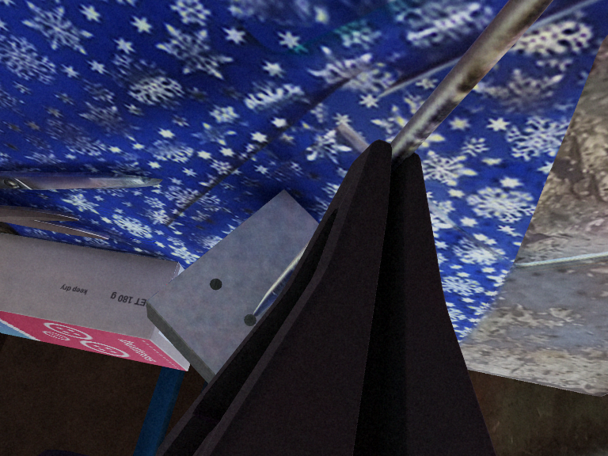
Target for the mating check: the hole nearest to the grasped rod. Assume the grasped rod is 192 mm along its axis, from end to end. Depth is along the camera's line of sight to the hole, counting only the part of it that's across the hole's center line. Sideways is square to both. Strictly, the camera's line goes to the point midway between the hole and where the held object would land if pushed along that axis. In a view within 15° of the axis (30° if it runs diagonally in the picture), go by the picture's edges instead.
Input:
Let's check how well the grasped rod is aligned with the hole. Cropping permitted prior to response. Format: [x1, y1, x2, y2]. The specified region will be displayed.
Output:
[190, 250, 290, 350]
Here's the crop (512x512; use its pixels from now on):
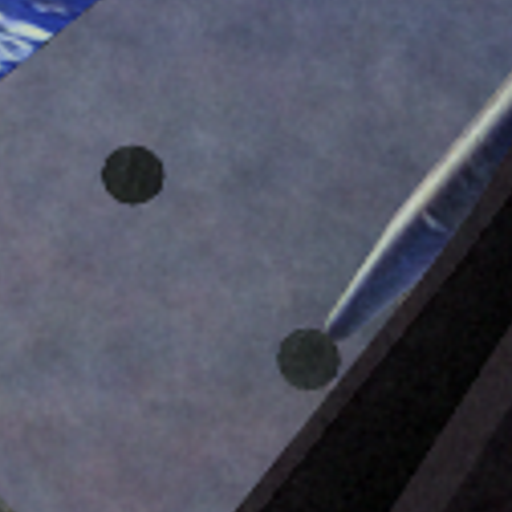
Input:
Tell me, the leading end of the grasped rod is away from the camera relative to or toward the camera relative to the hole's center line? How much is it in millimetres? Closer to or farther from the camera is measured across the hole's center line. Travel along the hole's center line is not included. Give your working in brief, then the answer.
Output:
Leading end at (336, 331), hole at (308, 359)
Gap along the axis ≈ 2.4 mm
Pushed straight in, it lands at (331, 339)
Its miss has a component of 28.9 px away from the camera
Scale that way ≈ 11.91 px/mm
Offset = 28.9 / 11.91 = 2.4 mm
Final answer: 2.4 mm away
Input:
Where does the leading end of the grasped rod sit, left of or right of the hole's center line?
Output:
right
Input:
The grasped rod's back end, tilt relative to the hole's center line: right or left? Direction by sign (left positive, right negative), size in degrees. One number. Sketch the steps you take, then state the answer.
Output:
Leading end at (336, 331)
30 mm back along its center line: (422, 233)
If it were straight, that would be at (400, 226)
The difference has a component of 22.8 px right
At about 13.92 px/mm, that's 22.8 / 13.92 = 1.6 mm
Its back end leans asin(1.6 / 30) = 3° that way, so its leading end points left
Final answer: -3
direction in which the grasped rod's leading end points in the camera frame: [-0.29, 0.38, 0.88]
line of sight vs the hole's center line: 16 degrees
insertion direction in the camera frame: [-0.23, 0.40, 0.89]
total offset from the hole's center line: 2.5 mm
